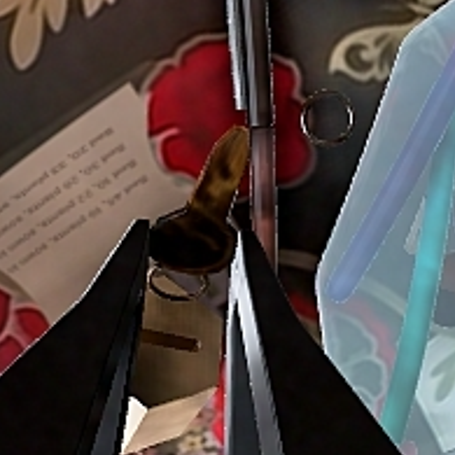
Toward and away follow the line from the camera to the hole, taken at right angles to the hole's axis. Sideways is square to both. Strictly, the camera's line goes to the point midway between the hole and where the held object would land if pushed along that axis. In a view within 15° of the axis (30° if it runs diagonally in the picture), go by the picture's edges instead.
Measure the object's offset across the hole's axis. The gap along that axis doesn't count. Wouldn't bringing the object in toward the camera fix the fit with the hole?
Yes
